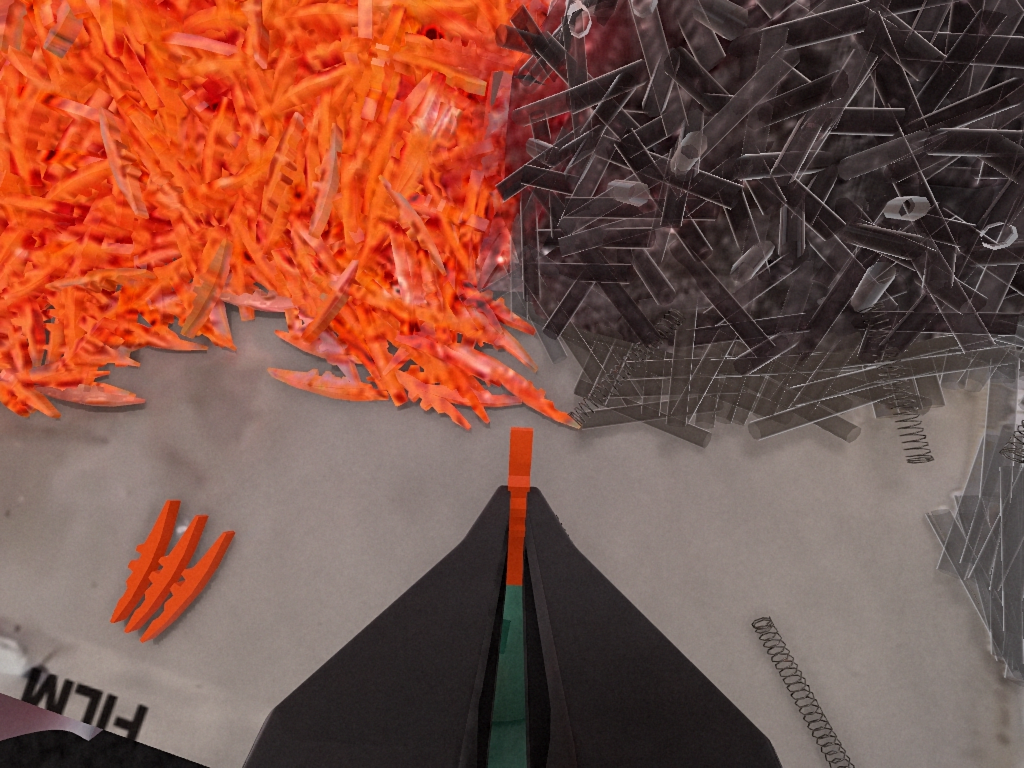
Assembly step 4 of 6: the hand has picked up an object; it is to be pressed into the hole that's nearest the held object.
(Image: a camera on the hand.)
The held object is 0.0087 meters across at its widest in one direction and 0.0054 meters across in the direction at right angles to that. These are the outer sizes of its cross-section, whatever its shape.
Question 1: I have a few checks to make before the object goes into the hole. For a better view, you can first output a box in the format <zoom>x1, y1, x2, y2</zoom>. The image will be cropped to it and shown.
<zoom>430, 480, 670, 720</zoom>
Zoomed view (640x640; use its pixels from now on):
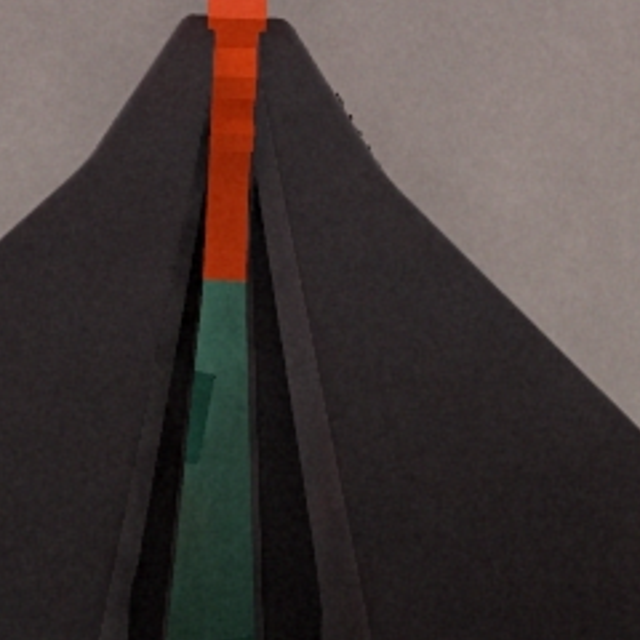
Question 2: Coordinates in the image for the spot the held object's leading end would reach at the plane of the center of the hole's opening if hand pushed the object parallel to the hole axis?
[204, 383]
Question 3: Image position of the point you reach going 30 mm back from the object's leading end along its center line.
[235, 35]
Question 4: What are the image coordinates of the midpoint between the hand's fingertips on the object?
[234, 64]
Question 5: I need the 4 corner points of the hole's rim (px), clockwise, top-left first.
[141, 357], [215, 375], [197, 465], [116, 446]
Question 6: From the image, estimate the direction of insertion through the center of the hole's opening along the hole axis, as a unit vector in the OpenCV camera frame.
[-0.14, 0.96, 0.26]
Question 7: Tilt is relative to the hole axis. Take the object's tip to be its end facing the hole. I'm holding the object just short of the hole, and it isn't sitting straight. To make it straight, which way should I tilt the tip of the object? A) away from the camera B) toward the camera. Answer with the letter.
B
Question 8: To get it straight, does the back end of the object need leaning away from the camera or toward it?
Away from the camera
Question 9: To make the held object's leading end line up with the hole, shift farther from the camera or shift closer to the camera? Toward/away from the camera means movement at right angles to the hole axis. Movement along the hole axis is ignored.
closer
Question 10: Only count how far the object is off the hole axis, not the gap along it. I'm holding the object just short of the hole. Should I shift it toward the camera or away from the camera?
I should shift it toward the camera.
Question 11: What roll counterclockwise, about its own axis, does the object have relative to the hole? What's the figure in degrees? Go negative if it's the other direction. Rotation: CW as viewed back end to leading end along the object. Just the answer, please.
+8
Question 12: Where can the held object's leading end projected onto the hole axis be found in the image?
[185, 296]
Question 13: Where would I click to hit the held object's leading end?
[222, 273]
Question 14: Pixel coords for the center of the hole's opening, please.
[168, 409]
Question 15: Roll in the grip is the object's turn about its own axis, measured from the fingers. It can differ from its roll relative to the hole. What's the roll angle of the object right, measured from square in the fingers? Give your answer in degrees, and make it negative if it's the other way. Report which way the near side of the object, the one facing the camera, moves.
+1
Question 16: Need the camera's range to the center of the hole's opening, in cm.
13.8 cm
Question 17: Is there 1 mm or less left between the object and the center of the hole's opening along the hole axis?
no
